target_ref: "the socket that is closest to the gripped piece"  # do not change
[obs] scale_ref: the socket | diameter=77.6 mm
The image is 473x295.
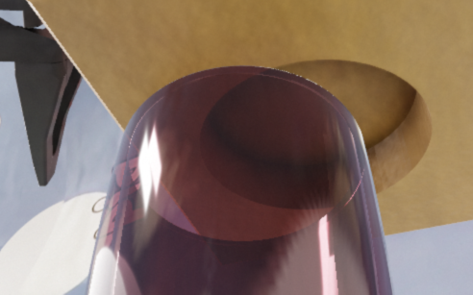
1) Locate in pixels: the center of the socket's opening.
(315, 145)

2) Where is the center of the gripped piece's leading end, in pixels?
(243, 166)

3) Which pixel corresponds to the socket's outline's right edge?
(431, 137)

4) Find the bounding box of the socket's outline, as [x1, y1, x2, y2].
[199, 59, 432, 209]

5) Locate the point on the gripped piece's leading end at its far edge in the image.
(253, 245)

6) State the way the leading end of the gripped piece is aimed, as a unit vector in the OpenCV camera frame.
[-0.03, -0.55, 0.83]

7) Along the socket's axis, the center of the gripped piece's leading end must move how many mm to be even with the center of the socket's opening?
12 mm

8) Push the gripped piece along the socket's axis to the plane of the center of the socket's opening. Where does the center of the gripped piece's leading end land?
(243, 137)

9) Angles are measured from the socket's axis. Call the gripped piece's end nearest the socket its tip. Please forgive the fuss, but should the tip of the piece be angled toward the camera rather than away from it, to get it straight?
Yes

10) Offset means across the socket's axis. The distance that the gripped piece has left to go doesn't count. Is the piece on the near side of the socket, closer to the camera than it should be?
Yes

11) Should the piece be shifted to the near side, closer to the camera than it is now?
No
